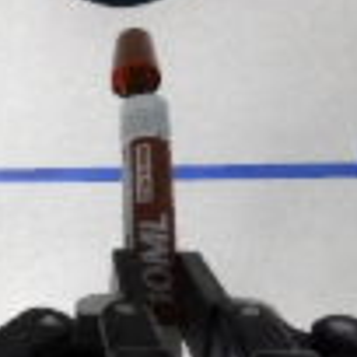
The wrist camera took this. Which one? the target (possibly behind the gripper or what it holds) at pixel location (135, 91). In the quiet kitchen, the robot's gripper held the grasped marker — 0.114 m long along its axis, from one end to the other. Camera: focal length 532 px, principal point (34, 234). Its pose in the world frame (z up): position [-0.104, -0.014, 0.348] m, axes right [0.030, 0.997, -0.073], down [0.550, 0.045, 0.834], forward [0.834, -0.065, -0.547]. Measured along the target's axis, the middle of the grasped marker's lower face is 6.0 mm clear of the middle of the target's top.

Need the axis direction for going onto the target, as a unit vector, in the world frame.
[0.00, 0.00, -1.00]

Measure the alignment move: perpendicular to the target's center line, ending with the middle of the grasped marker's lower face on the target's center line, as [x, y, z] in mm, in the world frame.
[-2.0, -3.0, 0.0]

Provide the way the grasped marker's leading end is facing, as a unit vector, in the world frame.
[-0.24, -0.03, -0.97]

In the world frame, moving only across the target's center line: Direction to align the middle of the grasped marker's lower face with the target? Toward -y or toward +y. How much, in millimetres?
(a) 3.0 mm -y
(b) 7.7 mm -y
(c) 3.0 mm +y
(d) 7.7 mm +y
a

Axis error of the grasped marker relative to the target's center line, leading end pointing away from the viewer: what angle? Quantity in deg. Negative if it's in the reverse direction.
-14

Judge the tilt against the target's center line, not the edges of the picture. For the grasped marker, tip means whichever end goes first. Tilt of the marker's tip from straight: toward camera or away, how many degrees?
Toward, 14°

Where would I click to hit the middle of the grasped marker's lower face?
(143, 107)

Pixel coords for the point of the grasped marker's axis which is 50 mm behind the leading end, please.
(149, 236)

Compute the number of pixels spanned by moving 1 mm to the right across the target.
2.8

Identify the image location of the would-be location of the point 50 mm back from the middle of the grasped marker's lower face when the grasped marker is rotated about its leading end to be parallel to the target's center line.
(150, 219)

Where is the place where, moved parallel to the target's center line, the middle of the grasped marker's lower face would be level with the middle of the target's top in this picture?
(143, 96)
